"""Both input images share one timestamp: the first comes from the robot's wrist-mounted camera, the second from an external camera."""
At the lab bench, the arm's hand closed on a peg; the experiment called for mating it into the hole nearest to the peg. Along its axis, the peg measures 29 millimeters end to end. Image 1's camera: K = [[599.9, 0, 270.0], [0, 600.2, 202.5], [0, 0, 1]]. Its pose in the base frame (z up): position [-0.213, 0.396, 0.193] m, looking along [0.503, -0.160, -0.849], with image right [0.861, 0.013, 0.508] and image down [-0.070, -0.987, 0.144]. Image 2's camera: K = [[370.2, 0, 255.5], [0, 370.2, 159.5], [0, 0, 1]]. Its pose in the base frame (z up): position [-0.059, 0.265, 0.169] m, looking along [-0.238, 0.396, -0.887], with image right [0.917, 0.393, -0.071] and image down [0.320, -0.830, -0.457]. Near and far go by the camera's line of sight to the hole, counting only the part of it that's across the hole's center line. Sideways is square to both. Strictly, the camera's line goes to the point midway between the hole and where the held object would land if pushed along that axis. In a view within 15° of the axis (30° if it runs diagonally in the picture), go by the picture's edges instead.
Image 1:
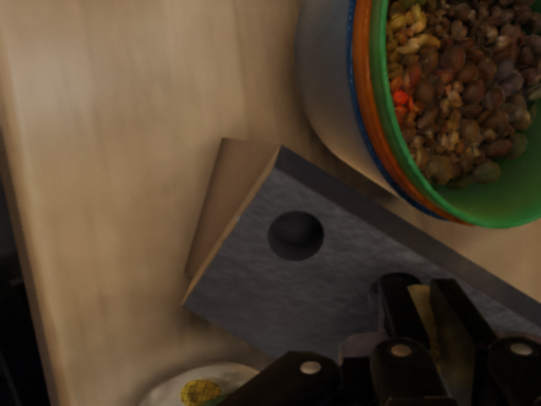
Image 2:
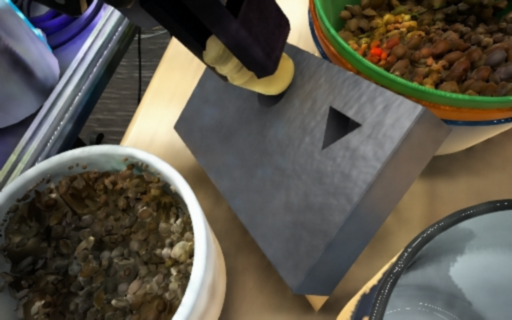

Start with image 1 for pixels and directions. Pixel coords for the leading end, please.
(415, 299)
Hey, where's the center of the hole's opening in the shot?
(396, 296)
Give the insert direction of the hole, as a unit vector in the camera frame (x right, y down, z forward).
[0.14, -0.45, 0.88]
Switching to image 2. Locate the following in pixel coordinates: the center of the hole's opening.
(274, 85)
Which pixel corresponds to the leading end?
(280, 76)
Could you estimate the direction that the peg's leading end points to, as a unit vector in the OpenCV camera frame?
[0.73, 0.13, 0.67]
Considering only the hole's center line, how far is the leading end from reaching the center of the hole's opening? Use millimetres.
2.5 mm
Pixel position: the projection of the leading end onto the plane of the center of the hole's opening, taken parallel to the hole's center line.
(285, 79)
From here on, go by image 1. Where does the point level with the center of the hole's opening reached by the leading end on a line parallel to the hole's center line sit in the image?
(414, 293)
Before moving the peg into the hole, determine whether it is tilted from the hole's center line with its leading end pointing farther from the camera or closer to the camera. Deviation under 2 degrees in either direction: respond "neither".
Closer
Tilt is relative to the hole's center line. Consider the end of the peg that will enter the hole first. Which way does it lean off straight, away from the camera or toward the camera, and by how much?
Toward the camera, 9°
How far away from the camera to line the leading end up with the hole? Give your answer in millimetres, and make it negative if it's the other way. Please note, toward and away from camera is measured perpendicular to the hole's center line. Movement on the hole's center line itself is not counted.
0.3
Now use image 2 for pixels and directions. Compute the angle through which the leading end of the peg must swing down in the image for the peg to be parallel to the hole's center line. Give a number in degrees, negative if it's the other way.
7
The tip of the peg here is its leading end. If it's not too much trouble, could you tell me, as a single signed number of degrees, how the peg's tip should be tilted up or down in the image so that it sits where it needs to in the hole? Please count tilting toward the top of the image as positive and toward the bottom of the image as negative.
-7°
